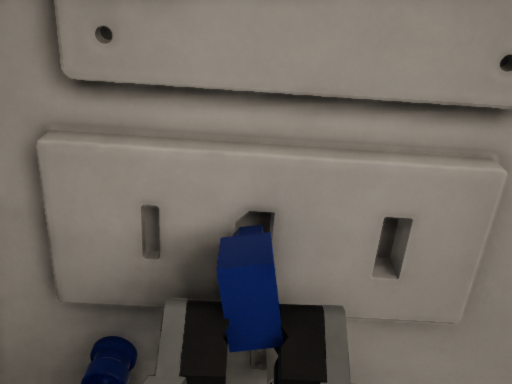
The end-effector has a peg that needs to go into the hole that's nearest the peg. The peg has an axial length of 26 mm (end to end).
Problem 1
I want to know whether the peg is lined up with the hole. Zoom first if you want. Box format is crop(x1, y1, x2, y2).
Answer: crop(200, 140, 400, 340)
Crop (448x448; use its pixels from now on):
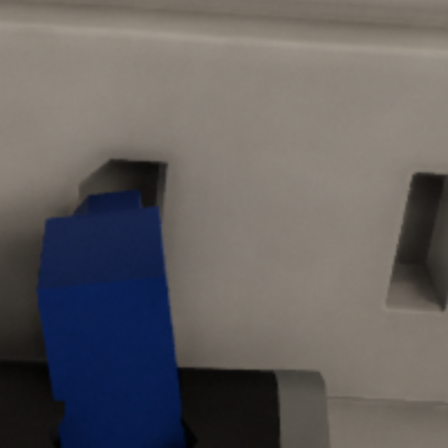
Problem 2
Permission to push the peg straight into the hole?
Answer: No. Swing the peg's back end 8° further from the camera, pivoting on its leading end. Shift the peg 2.2 mm nearer to the camera. Then guide it straight in.
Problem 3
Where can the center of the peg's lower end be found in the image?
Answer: (113, 256)
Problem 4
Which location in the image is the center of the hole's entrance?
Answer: (118, 228)
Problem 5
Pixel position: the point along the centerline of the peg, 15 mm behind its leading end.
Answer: (113, 320)
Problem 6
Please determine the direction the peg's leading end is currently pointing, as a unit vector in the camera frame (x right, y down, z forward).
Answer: [-0.01, -0.33, 0.94]
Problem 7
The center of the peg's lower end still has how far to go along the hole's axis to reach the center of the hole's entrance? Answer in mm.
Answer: 2.7 mm
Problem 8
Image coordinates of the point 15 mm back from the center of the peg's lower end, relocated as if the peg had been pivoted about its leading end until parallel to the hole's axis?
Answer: (111, 336)
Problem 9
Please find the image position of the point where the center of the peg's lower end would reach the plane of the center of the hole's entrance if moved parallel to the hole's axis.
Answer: (113, 244)
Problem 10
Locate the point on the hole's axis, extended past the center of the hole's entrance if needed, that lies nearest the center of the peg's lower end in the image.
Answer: (117, 241)
